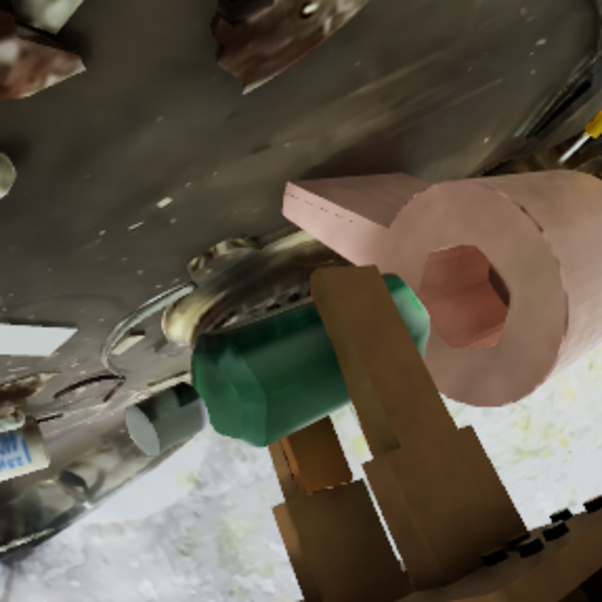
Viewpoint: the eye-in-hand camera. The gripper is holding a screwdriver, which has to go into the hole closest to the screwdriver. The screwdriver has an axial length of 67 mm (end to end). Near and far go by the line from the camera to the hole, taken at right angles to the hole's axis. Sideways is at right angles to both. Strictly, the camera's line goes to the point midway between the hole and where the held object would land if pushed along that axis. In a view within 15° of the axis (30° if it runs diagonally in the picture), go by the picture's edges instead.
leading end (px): (398, 317)
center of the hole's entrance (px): (461, 298)
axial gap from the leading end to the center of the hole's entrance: 27 mm
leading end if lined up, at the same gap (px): (391, 322)
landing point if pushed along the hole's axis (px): (468, 293)

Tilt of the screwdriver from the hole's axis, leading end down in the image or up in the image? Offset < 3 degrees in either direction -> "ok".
up

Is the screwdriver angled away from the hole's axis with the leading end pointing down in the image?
no

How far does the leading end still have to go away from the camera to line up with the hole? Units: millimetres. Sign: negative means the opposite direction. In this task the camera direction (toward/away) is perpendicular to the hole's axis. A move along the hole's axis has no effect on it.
+3
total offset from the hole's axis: 3 mm
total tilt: 4 degrees
